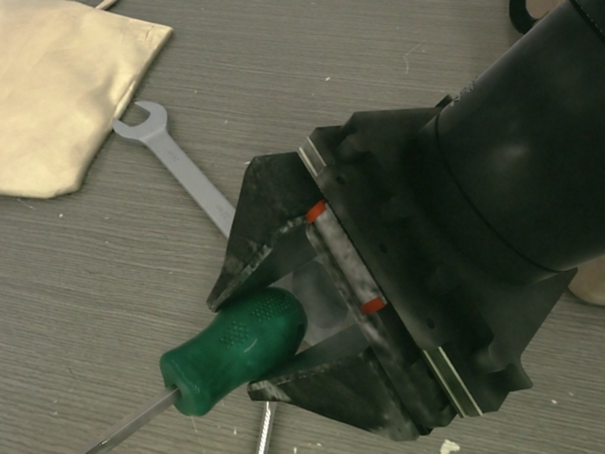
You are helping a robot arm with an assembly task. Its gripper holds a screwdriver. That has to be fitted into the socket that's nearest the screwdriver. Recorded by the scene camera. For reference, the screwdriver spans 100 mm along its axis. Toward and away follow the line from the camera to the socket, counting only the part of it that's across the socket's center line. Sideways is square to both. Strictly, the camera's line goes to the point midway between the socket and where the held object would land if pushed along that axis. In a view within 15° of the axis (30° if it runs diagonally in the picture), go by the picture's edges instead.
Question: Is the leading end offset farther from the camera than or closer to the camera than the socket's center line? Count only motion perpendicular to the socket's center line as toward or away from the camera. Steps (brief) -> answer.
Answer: Leading end at (288, 310), socket at (318, 295)
Gap along the axis ≈ 17.9 mm
Pushed straight in, it lands at (312, 296)
Its miss has a component of 5.4 px farther from the camera
Scale that way ≈ 1.39 px/mm
Offset = 5.4 / 1.39 = 3.9 mm
Final answer: farther
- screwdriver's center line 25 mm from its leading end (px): (249, 338)
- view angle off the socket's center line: 46 degrees
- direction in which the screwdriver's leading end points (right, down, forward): [0.63, -0.31, 0.71]
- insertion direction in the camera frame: [0.64, -0.24, 0.73]
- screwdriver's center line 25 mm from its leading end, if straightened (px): (248, 335)
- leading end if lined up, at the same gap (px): (294, 310)
